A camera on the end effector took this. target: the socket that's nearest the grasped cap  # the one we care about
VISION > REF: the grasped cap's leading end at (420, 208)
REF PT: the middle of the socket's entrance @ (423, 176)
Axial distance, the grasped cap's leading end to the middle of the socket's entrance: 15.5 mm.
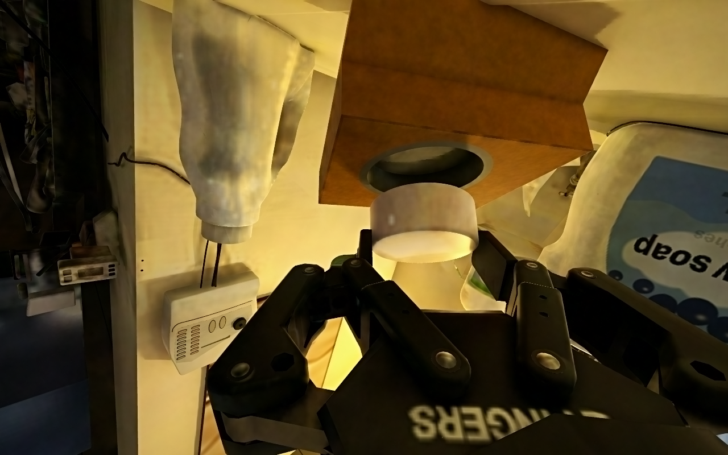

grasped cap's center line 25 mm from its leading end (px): (422, 246)
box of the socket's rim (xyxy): [367, 146, 483, 196]
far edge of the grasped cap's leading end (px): (422, 227)
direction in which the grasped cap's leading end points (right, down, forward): [0.02, -0.92, 0.39]
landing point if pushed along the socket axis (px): (418, 184)
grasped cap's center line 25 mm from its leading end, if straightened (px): (423, 248)

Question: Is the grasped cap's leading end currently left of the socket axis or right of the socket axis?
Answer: left

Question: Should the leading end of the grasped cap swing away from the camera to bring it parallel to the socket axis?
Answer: no

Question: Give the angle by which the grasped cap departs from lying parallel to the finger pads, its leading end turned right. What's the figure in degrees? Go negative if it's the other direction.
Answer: 0

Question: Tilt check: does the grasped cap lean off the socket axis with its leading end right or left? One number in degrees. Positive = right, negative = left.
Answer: 0

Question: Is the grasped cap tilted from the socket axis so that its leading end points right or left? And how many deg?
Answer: 0 deg

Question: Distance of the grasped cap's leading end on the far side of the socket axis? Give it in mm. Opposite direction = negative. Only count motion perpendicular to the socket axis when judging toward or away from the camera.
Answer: 12.1

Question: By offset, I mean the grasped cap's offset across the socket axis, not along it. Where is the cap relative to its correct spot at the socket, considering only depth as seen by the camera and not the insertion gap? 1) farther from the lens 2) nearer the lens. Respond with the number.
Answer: 1
